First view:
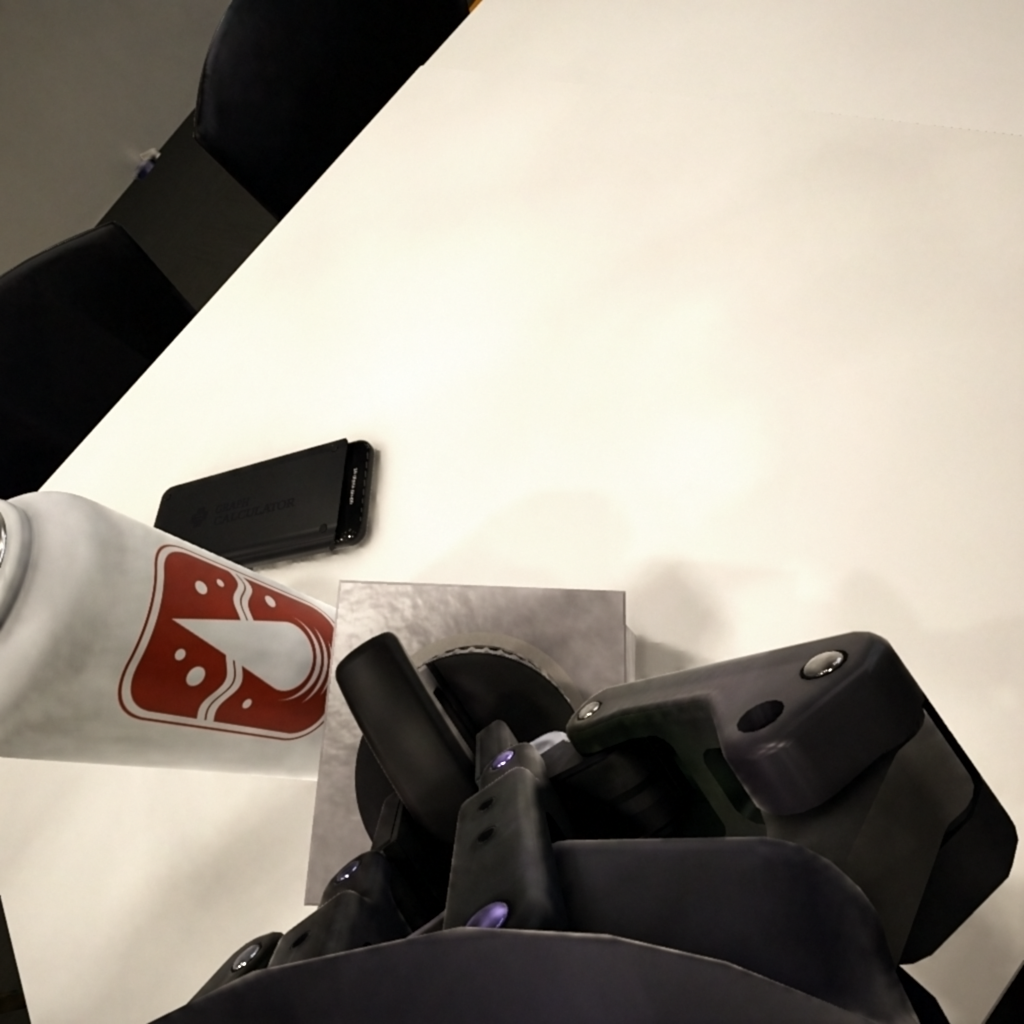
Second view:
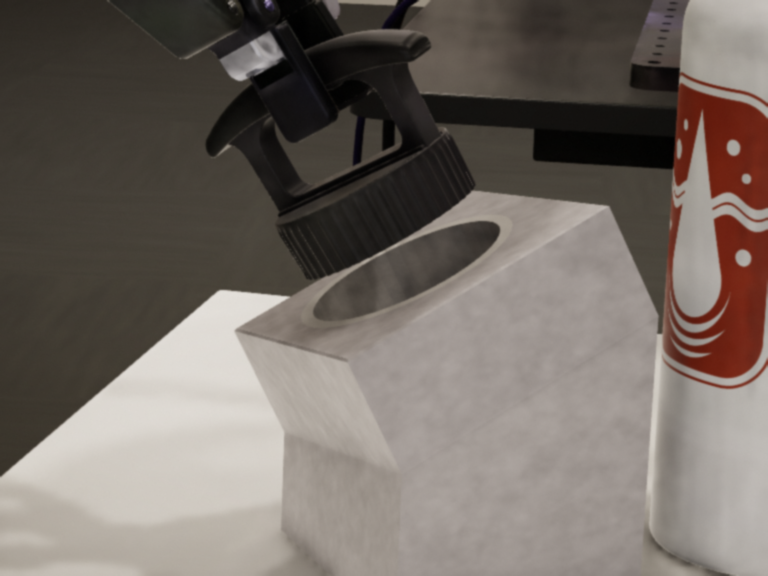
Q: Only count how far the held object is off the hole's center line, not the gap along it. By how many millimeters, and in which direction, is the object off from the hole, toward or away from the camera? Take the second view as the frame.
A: 0.6 mm toward the camera
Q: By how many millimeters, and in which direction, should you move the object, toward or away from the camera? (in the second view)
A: 0.6 mm away from the camera
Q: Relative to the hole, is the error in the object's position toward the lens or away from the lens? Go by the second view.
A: Toward the lens
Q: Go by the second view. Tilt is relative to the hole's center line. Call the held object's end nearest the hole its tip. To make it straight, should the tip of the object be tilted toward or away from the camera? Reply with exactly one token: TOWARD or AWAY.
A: AWAY
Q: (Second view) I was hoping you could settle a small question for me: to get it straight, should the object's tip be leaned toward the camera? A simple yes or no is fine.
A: No
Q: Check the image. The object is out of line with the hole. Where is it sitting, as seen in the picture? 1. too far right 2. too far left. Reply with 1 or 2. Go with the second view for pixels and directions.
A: 1
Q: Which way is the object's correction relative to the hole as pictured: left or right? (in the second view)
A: Left
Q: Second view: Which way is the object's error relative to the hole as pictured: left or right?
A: Right
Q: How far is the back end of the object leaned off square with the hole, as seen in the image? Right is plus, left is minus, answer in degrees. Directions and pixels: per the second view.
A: -4°
